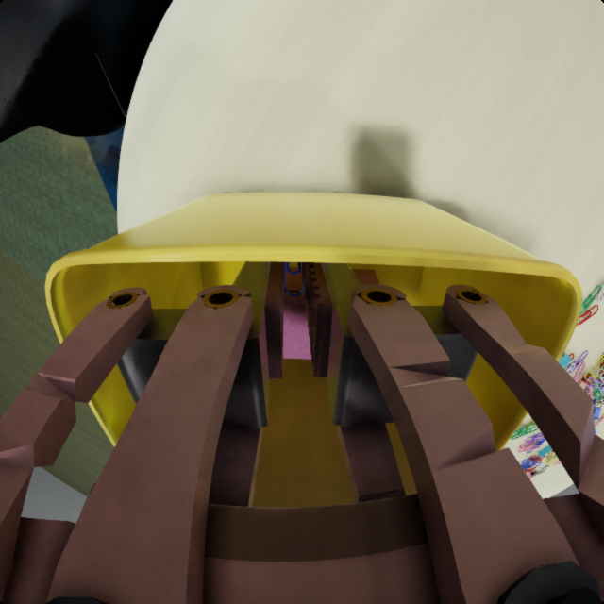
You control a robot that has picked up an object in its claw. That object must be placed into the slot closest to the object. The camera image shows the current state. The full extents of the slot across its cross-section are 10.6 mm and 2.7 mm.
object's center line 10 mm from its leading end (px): x=293, y=273
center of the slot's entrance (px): x=294, y=291
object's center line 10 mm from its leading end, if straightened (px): x=293, y=273
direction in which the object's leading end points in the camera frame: [-0.01, 0.88, 0.47]
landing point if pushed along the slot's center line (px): x=293, y=299
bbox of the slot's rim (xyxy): [282, 289, 307, 292]
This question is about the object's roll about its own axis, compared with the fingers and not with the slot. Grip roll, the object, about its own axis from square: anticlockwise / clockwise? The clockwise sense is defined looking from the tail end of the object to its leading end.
clockwise
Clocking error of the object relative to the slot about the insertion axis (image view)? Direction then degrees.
CW 16 deg
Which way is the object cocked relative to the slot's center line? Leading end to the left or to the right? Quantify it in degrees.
0°
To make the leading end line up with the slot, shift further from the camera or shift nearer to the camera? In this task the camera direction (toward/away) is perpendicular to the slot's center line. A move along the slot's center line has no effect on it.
further
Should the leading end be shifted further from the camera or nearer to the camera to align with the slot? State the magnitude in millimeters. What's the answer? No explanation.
further, 7.3 mm
